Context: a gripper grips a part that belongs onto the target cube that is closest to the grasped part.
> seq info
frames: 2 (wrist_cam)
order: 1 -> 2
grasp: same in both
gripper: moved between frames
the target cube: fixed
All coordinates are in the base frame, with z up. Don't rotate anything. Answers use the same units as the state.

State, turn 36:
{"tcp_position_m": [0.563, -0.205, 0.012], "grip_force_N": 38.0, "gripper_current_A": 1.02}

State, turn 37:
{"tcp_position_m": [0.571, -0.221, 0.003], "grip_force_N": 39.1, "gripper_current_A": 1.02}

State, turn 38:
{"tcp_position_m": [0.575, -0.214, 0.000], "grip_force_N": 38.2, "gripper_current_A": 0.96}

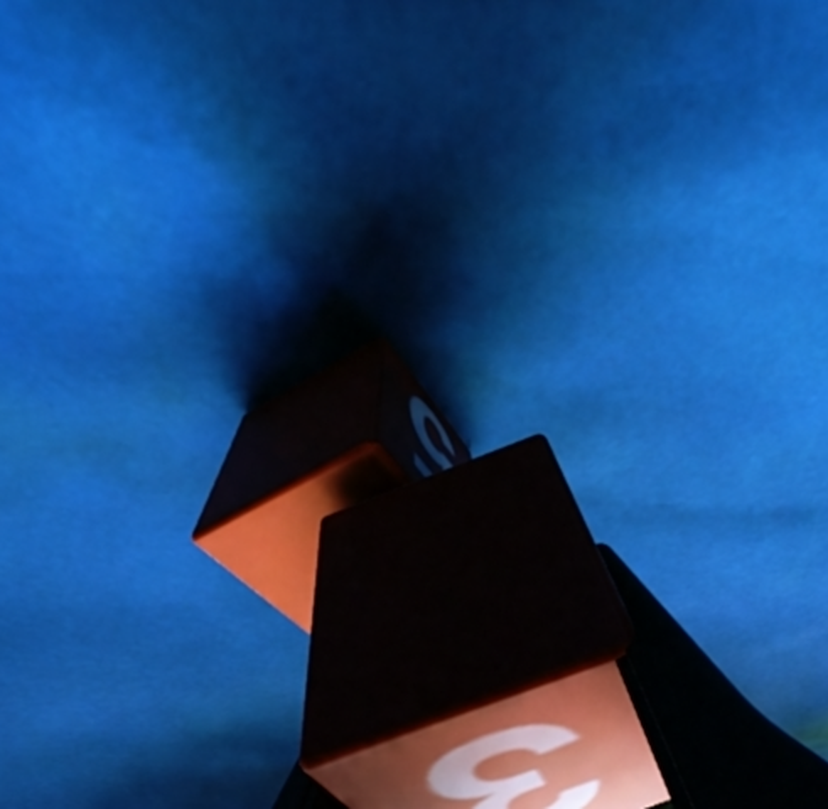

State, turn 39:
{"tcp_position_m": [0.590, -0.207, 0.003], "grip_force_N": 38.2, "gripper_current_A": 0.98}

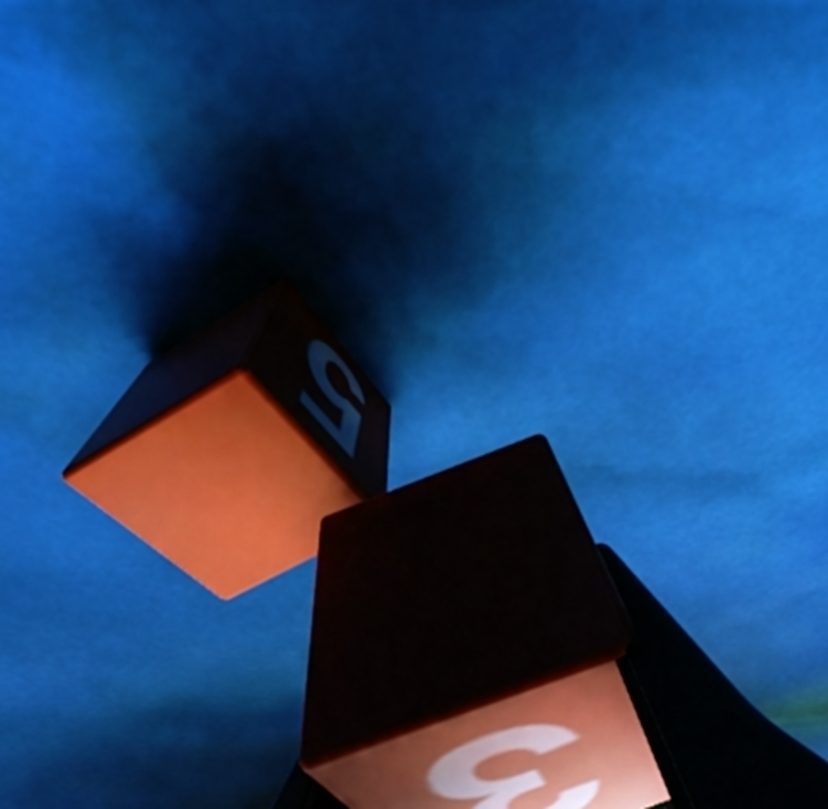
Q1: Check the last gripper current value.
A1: 0.98 A
